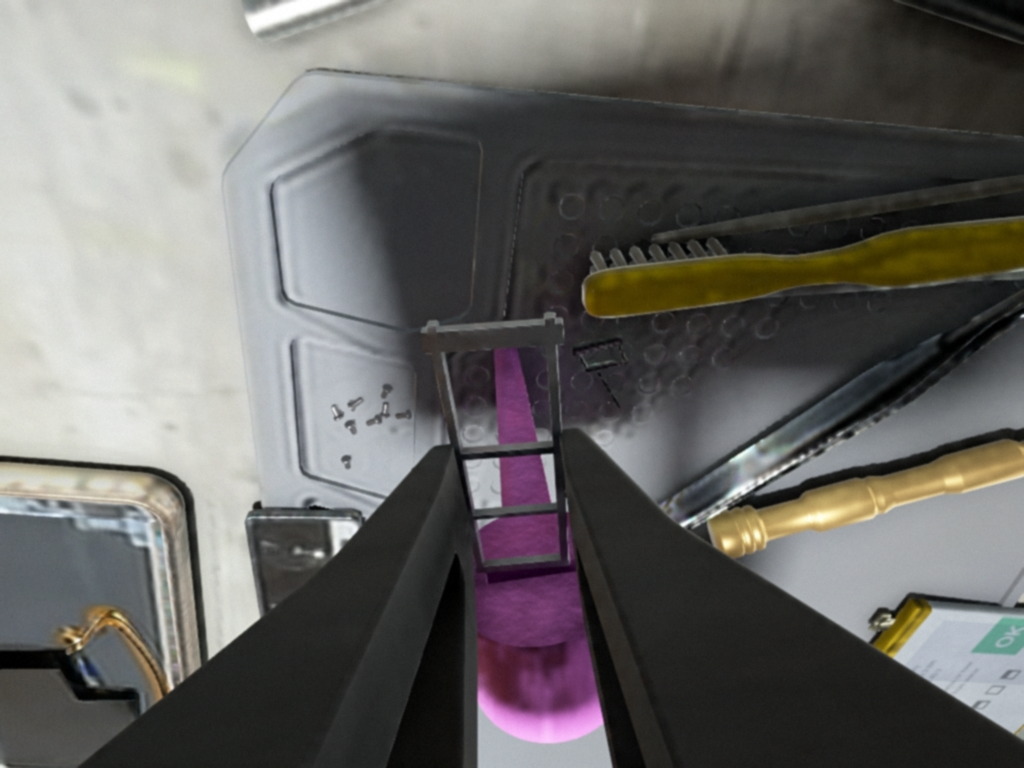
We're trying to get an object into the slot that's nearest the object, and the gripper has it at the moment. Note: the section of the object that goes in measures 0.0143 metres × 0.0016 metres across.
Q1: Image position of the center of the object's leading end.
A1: [523, 568]
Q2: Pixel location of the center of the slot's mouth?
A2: [535, 570]
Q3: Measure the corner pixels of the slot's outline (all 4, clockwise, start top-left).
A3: [485, 571], [583, 557], [586, 569], [486, 584]
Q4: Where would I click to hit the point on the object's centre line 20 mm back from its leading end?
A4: [508, 466]
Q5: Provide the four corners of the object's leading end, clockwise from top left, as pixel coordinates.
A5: [476, 566], [570, 563], [570, 571], [475, 574]
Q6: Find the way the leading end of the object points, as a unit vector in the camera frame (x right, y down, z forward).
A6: [0.11, 0.83, 0.55]
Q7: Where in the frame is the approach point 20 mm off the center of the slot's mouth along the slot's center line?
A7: [520, 470]
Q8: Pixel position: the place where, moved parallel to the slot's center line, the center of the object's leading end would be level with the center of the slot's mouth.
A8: [524, 573]
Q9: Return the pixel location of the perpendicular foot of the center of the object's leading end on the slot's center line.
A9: [534, 566]
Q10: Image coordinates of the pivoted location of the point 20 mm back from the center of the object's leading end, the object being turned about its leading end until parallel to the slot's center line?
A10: [506, 467]
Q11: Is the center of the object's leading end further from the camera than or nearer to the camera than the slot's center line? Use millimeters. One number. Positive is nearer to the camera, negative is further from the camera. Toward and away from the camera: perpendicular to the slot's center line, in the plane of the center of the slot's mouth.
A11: 0.2
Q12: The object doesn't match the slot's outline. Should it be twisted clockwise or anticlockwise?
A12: anticlockwise
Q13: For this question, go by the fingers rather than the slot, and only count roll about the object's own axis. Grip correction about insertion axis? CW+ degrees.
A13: -5°
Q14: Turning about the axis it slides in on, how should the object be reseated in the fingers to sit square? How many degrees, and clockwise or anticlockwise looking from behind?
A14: 5 degrees anticlockwise
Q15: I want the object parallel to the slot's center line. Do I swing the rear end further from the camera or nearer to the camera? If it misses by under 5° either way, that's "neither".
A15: neither
